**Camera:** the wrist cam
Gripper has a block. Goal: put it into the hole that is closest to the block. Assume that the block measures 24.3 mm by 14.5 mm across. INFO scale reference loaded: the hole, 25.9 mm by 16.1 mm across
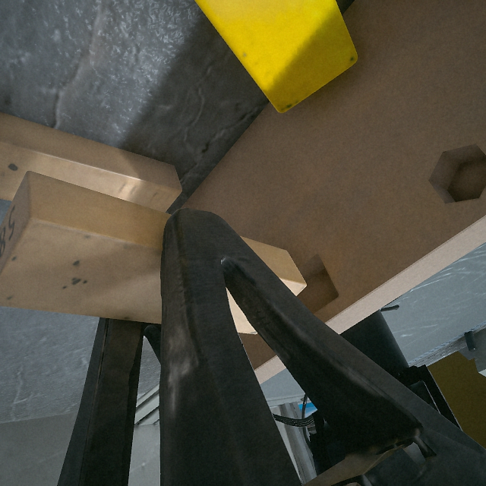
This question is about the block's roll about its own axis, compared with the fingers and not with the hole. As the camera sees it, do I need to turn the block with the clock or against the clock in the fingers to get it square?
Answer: with

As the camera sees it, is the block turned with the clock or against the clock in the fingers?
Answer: against

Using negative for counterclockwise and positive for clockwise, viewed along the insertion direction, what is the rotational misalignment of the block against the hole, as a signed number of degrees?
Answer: -9°

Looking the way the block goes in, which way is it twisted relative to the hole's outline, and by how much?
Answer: Counterclockwise, 9°

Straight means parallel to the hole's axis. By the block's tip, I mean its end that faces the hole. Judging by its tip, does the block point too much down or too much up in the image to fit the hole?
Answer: down
